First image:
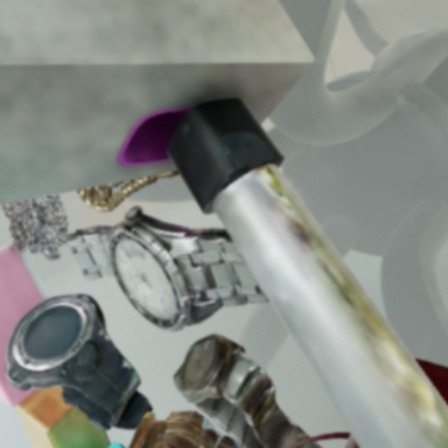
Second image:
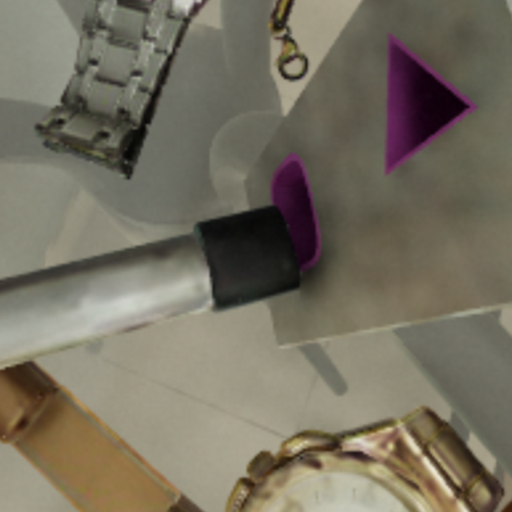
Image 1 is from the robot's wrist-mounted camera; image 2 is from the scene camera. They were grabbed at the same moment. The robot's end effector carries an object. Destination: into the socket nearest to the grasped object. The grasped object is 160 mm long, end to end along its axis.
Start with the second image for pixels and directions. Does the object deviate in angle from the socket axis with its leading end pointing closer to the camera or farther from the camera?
closer
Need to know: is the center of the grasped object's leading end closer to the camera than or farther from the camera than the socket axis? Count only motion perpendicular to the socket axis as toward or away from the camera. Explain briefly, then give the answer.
The second image: leading end at (285, 248), socket at (293, 215)
The first image: leading end at (202, 123), socket at (169, 137)
Let g be the gap along the axis, d the offset away from the second image's camera, and s the offset downward in the second image
s ≈ 5.2 mm
In the second image it looks 1.8 mm out along the axis: 0.93 g + 0.38 d - 0.01 s = 1.8
In the first image it looks 6.4 mm across the axis (right is positive): 0.72 d + 0.69 s = 6.4
Solving: g = 0.4 mm, d = 3.9 mm
=> farther
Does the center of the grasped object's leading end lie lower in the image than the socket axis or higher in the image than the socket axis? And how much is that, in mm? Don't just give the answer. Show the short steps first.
Leading end at (285, 248), socket at (293, 215)
Gap along the axis ≈ 0.5 mm
Pushed straight in, it lands at (288, 247)
Its miss has a component of 31.6 px down in the image
Scale that way ≈ 6.08 px/mm
Offset = 31.6 / 6.08 = 5.2 mm
=> 5.2 mm lower
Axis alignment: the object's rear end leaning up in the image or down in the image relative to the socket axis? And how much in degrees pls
7 degrees down
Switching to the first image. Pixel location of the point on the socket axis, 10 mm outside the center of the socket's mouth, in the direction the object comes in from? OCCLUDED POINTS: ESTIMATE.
(190, 185)
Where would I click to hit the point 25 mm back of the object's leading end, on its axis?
(281, 241)
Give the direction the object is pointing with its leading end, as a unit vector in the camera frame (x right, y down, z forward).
[-0.54, -0.76, 0.36]
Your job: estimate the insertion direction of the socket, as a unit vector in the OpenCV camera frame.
[-0.43, -0.83, 0.34]
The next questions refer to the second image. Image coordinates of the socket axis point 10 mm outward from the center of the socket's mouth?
(233, 222)
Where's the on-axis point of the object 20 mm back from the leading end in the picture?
(168, 279)
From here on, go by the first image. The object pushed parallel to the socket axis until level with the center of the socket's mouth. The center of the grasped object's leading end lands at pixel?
(201, 121)
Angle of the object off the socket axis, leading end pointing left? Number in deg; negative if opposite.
7
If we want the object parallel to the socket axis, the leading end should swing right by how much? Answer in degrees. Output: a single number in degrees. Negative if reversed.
7
